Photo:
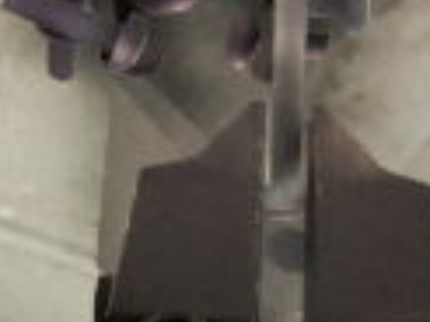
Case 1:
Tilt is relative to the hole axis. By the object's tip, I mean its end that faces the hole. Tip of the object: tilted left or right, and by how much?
Right by 8°
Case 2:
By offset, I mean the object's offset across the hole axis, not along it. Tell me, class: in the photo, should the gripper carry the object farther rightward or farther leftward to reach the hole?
It should carry it farther rightward.
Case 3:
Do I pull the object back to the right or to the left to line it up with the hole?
right
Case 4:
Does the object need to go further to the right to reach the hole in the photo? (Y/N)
Y
